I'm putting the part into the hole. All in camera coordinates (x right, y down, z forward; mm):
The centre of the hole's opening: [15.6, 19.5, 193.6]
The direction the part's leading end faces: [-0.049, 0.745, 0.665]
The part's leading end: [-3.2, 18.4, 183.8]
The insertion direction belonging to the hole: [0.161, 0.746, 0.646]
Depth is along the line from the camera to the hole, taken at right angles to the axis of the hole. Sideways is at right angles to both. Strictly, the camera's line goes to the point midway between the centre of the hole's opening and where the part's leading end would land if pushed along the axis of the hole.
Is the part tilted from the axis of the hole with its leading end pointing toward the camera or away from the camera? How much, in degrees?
2° away
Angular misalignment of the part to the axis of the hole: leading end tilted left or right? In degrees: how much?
12° left
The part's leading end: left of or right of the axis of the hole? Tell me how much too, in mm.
18 mm left
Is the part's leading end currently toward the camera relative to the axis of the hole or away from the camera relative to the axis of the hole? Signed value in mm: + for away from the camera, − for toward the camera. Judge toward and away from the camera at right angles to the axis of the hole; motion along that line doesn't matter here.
-5
